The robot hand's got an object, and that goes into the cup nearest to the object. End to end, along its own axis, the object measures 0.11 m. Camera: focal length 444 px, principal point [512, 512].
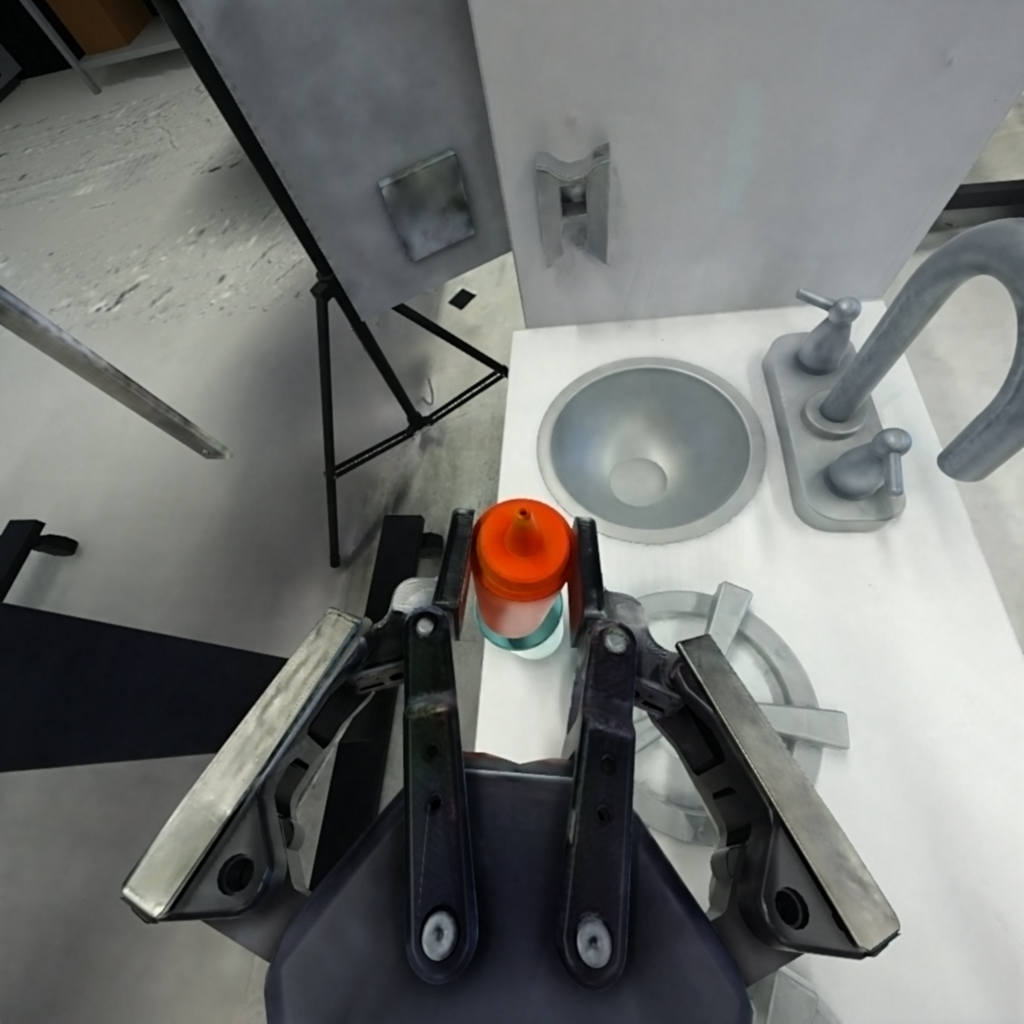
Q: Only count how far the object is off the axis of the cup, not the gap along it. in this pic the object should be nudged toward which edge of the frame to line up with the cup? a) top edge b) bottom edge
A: a
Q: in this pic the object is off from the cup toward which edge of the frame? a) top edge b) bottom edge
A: b
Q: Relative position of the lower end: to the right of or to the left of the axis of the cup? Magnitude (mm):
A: left, 0.5 mm
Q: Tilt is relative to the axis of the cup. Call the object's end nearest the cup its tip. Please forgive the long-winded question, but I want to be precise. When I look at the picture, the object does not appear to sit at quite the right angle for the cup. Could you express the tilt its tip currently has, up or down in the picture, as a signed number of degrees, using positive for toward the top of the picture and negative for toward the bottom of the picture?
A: +2°
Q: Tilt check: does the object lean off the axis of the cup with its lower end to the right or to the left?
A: left
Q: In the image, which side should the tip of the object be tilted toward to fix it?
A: Right
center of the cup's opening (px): [517, 603]
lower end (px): [512, 602]
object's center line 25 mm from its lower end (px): [514, 591]
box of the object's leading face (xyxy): [478, 569, 546, 638]
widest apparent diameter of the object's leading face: 69 px
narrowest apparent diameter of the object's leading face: 68 px
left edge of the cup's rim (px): [475, 605]
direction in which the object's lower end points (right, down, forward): [-0.04, 0.40, 0.92]
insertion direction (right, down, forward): [0.17, 0.42, 0.89]
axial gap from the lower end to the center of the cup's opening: 11.9 mm
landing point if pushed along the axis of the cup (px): [516, 608]
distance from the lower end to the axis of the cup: 2.4 mm
